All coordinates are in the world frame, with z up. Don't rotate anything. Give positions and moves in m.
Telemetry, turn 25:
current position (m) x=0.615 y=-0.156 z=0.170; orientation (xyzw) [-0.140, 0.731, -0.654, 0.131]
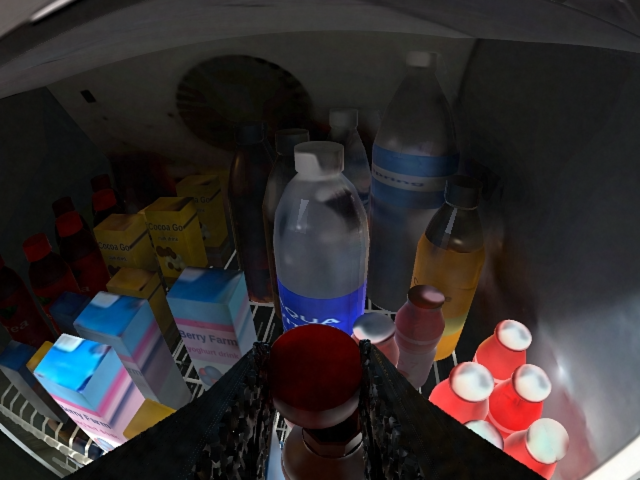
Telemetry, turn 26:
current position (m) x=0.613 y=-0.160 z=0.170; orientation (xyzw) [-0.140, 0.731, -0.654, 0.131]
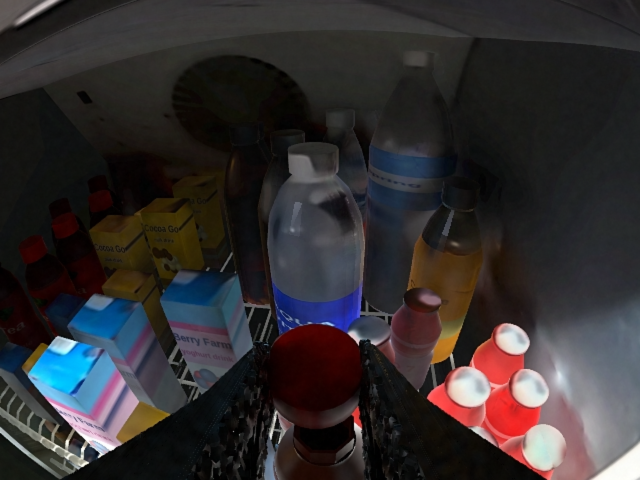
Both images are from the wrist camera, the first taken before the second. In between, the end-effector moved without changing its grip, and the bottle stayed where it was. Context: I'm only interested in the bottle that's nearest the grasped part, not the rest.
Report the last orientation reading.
[-0.140, 0.731, -0.654, 0.131]
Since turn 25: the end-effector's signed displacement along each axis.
x=-0.002 y=-0.004 z=0.000
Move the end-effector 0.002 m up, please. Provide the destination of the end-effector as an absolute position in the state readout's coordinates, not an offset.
x=0.613 y=-0.160 z=0.172
